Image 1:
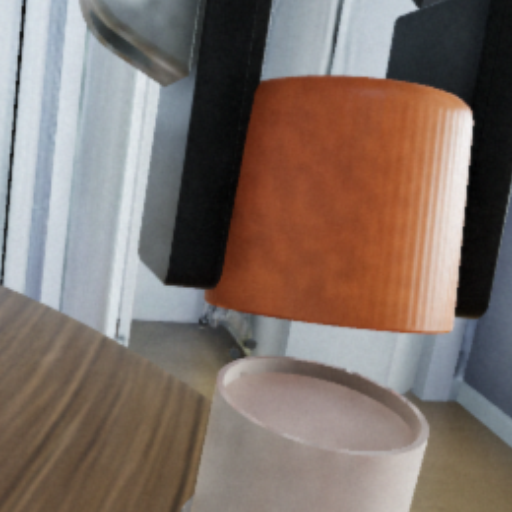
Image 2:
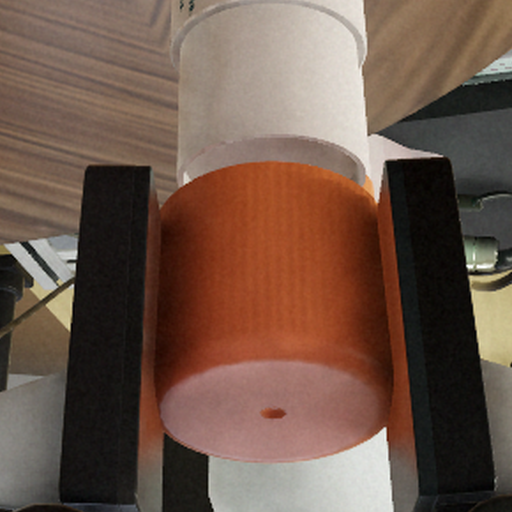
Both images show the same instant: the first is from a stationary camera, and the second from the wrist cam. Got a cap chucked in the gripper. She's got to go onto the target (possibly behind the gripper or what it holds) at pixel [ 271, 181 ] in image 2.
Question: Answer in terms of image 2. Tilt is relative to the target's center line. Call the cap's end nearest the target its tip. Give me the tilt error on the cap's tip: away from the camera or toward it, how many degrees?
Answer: Away from the camera, 14°
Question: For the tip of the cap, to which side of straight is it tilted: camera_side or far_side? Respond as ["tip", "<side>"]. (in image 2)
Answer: ["tip", "far_side"]
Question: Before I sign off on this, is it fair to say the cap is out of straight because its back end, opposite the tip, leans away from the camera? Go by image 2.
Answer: No
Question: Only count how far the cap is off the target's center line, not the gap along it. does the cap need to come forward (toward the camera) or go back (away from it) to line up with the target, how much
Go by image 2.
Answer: back, 3 mm
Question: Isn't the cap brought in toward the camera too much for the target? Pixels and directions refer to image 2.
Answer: Yes
